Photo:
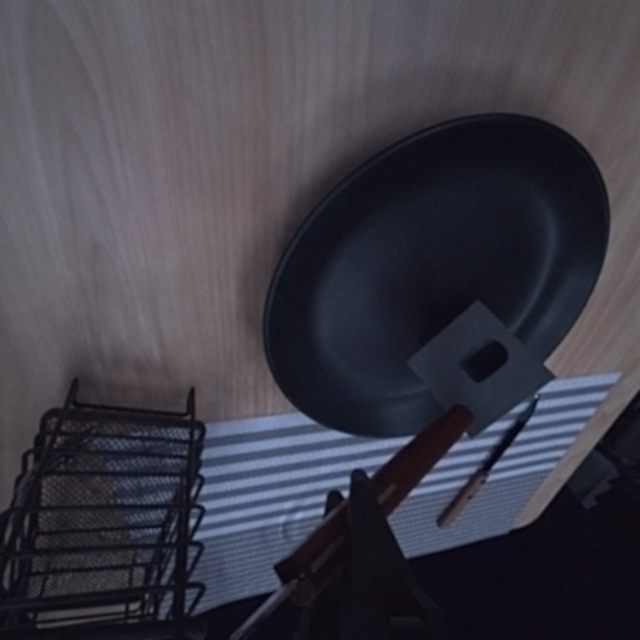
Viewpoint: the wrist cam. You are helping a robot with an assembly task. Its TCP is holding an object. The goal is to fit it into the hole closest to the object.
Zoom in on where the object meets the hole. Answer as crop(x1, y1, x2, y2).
crop(310, 290, 560, 540)
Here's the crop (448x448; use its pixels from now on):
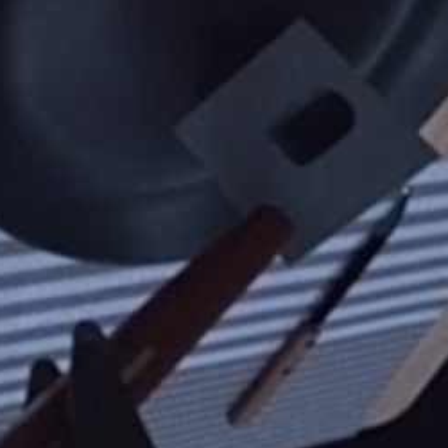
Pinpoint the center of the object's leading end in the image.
[263, 229]
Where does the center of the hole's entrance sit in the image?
[311, 124]
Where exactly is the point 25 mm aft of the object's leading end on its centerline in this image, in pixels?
[215, 277]
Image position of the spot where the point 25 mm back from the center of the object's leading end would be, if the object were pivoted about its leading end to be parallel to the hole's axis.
[244, 247]
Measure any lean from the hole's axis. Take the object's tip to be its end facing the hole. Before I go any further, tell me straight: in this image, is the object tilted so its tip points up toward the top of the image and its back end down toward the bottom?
Yes
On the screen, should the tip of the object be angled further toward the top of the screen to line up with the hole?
No
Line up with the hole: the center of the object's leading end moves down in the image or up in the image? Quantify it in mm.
25.0 mm up
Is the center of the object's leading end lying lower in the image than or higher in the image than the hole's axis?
lower
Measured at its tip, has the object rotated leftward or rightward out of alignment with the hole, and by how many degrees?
Rightward, 15°
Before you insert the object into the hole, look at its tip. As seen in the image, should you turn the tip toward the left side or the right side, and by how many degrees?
The left side, 15 degrees
